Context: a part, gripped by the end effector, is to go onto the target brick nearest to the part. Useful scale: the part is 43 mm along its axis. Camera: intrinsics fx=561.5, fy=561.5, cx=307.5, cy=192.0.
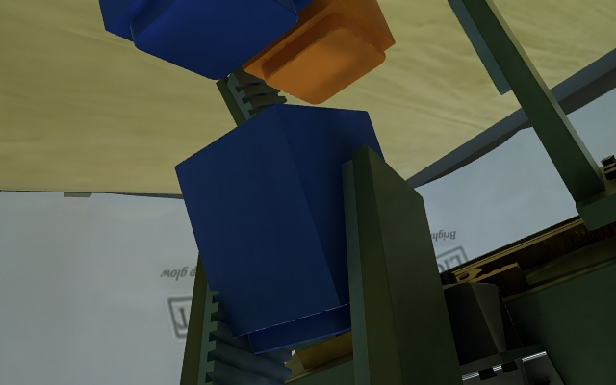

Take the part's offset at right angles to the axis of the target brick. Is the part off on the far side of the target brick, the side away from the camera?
Yes
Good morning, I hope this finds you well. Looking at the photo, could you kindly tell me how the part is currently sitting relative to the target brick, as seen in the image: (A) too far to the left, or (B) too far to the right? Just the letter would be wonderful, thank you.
B
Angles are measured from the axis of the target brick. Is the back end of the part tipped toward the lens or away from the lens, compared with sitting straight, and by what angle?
Away from the lens, 11°
